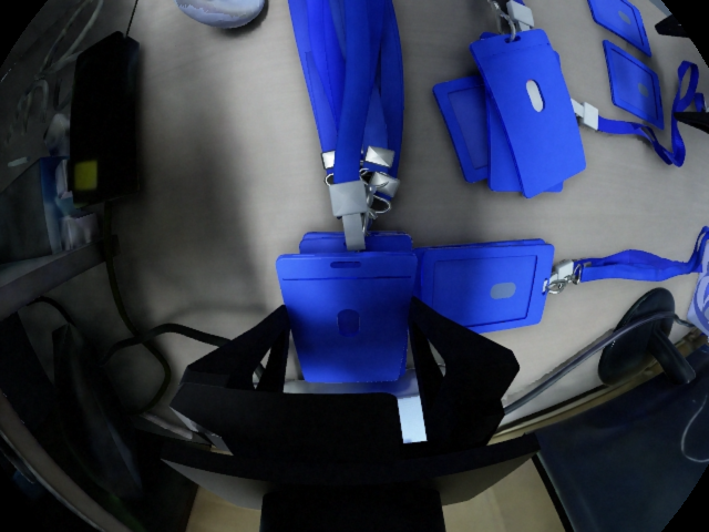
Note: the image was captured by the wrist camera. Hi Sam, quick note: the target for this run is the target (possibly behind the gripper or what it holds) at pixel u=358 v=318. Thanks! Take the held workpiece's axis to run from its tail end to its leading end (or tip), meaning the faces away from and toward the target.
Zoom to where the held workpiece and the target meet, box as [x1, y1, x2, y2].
[130, 150, 480, 500]
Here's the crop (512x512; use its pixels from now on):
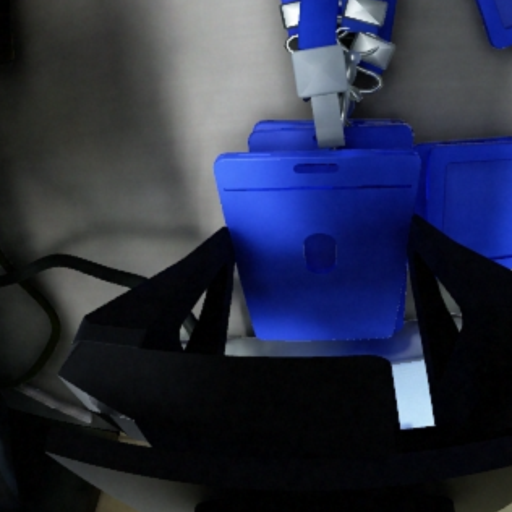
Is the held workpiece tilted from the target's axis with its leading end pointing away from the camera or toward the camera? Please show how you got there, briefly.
If it were straight, the held workpiece would be seen about 32° from end-on
It's seen about 48° from end-on
Its tail end leans 48 - 32 = 16° away from the camera, so its leading end points toward the camera
=> Toward
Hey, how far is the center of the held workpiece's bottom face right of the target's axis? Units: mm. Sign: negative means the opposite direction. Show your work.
Leading end at (321, 263), target at (334, 246)
Gap along the axis ≈ 19.0 mm
Pushed straight on, it lands at (320, 241)
Its miss has a component of 13.6 px left
Scale that way ≈ 2.21 px/mm
Offset = 13.6 / 2.21 = 6.2 mm
=> -6.2
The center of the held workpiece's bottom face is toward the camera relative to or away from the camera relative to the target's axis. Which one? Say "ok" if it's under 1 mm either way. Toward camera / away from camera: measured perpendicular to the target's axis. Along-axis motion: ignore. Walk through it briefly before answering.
Leading end at (321, 263), target at (334, 246)
Gap along the axis ≈ 19.0 mm
Pushed straight on, it lands at (320, 241)
Its miss has a component of 5.9 px toward the camera
Scale that way ≈ 1.92 px/mm
Offset = 5.9 / 1.92 = 3.1 mm
=> Toward
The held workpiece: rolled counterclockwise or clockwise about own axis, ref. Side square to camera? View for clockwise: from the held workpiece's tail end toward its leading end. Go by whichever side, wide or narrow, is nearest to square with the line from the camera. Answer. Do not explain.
Counterclockwise
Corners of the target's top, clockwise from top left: (245, 131), (413, 123), (404, 332), (271, 339)
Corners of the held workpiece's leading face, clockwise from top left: (213, 152), (420, 147), (391, 331), (257, 333)
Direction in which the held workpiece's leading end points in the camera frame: [-0.01, -0.58, 0.82]
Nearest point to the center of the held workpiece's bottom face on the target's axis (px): (336, 268)
